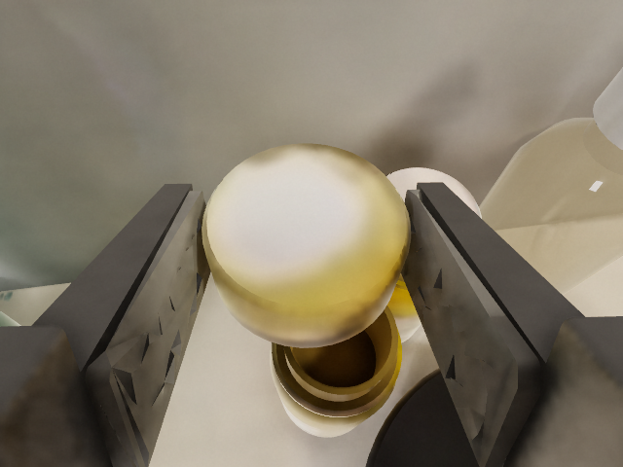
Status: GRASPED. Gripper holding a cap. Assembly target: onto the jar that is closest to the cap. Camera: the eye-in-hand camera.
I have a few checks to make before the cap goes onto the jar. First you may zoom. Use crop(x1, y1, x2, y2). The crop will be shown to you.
crop(170, 110, 500, 440)
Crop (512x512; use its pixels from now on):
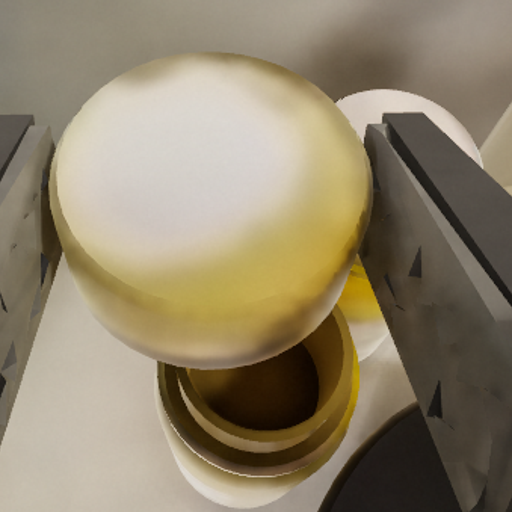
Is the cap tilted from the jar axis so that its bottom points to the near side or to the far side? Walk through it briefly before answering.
Bottom at (210, 235)
10 mm back along its center line: (211, 187)
If it were straight, that would be at (210, 192)
The difference has a component of 5.6 px to the far side
At about 8.66 px/mm, that's 5.6 / 8.66 = 0.6 mm
Its rear end leans asin(0.6 / 10) = 3° that way, so its bottom points to the near side
=> near side
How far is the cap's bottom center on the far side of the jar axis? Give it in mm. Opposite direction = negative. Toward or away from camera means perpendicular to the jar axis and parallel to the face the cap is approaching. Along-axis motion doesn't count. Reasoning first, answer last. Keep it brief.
Bottom at (210, 235), jar at (263, 346)
Gap along the axis ≈ 25.9 mm
Pushed straight on, it lands at (210, 309)
Its miss has a component of 29.3 px to the far side
Scale that way ≈ 6.59 px/mm
Offset = 29.3 / 6.59 = 4.4 mm
=> 4.4
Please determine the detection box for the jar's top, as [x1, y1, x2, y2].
[174, 263, 353, 441]
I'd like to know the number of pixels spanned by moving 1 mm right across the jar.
6.9
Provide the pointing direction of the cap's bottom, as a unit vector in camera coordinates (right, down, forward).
[-0.03, 0.55, 0.84]
